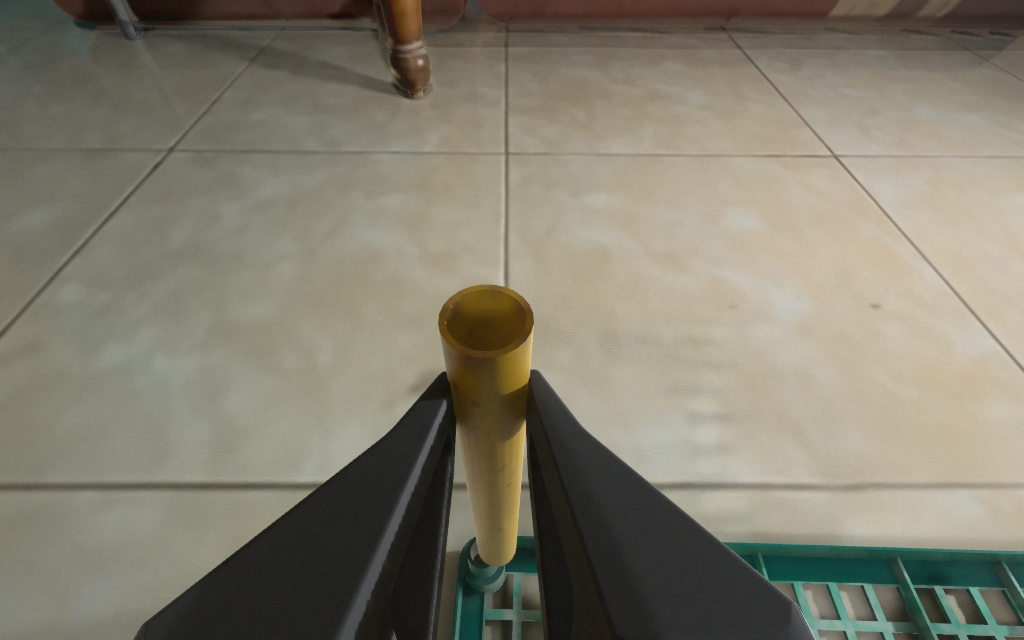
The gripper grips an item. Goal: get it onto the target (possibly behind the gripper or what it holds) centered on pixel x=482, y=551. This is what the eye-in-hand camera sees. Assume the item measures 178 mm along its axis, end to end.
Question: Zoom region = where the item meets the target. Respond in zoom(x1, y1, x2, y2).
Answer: zoom(430, 470, 540, 580)
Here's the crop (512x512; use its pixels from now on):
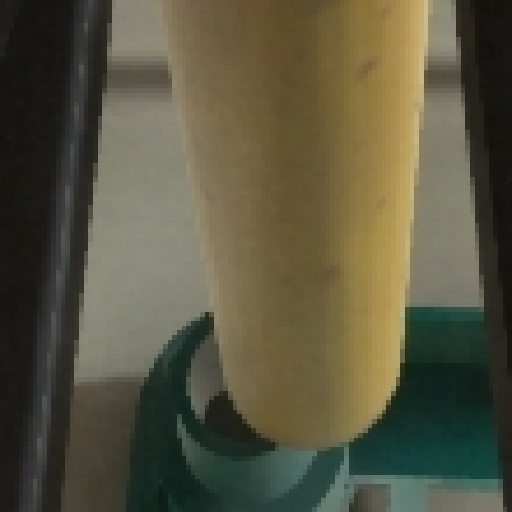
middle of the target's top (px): (242, 380)
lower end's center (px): (311, 350)
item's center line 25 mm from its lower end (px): (308, 285)
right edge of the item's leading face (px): (401, 351)
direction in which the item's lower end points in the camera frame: [-0.01, 0.64, 0.76]
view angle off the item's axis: 14°
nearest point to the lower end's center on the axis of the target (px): (241, 374)
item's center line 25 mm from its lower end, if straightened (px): (307, 286)
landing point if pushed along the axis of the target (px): (311, 356)
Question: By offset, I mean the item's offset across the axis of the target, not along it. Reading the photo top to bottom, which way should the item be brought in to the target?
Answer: Toward the bottom
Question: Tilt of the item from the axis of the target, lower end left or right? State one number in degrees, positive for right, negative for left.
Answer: 0
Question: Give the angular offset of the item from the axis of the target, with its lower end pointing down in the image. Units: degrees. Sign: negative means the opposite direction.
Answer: 0
